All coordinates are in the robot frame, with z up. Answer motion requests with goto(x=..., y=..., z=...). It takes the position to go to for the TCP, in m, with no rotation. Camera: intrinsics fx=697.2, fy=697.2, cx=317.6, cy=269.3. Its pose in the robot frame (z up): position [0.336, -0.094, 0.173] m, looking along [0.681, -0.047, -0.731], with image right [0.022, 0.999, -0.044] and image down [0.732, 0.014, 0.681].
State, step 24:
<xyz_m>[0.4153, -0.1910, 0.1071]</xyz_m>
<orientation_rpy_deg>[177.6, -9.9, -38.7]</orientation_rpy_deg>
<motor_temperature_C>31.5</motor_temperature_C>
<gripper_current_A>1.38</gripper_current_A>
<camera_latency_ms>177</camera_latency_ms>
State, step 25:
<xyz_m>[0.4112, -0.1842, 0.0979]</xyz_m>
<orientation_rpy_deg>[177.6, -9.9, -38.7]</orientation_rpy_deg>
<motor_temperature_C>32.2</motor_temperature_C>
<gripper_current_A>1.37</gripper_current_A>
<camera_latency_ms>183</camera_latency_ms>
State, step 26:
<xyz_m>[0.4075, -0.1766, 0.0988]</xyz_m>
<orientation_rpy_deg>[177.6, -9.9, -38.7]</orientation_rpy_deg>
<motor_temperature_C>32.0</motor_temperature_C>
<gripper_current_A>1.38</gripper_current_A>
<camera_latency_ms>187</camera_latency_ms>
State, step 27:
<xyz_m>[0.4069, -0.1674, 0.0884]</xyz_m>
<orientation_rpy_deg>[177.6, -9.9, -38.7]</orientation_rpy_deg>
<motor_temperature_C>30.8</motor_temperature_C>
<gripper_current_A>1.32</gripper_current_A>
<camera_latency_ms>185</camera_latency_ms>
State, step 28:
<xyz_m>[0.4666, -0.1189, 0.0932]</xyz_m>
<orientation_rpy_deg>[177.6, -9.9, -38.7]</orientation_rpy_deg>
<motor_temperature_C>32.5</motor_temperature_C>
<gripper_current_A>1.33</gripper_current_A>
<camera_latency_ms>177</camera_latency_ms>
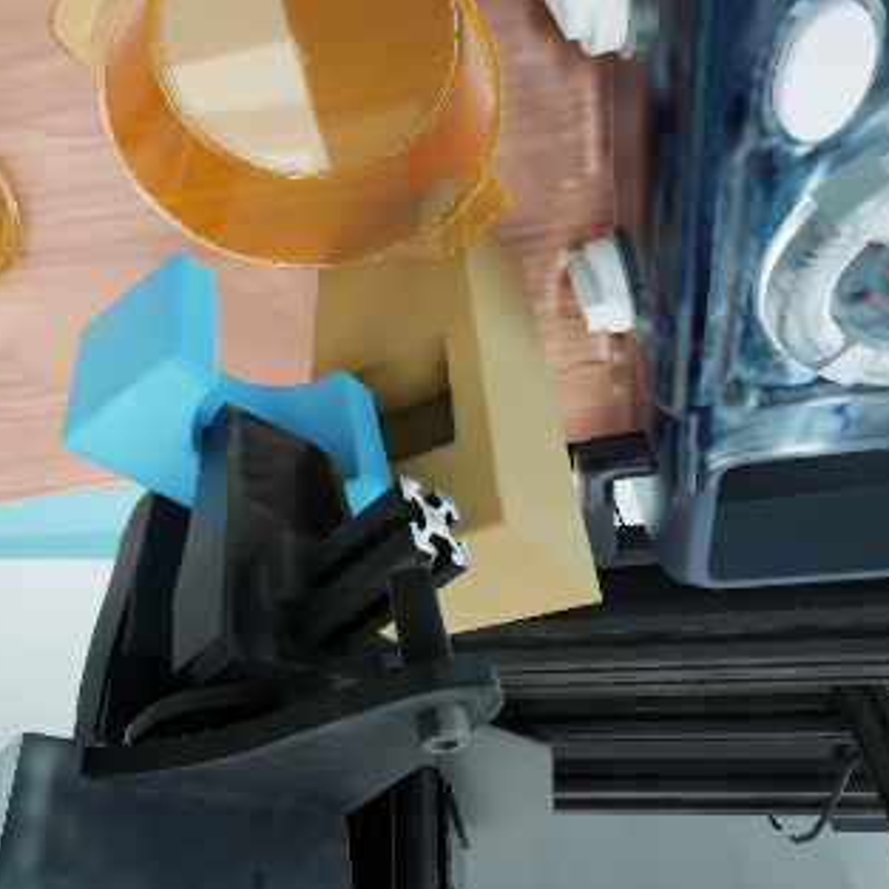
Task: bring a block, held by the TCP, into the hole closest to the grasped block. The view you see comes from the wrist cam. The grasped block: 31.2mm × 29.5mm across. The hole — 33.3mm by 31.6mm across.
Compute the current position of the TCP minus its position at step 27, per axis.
[0.0597, 0.0485, 0.0048]
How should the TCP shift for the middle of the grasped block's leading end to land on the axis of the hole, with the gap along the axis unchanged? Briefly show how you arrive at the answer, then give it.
Now at [0.4666, -0.1189, 0.0932]
Move by [-0.0095, 0.0121, -0.0135]
x: 0.4666 - 0.0095 = 0.4571
y: -0.1189 + 0.0121 = -0.1068
z: 0.0932 - 0.0135 = 0.0797
=> goto(x=0.4571, y=-0.1068, z=0.0797)
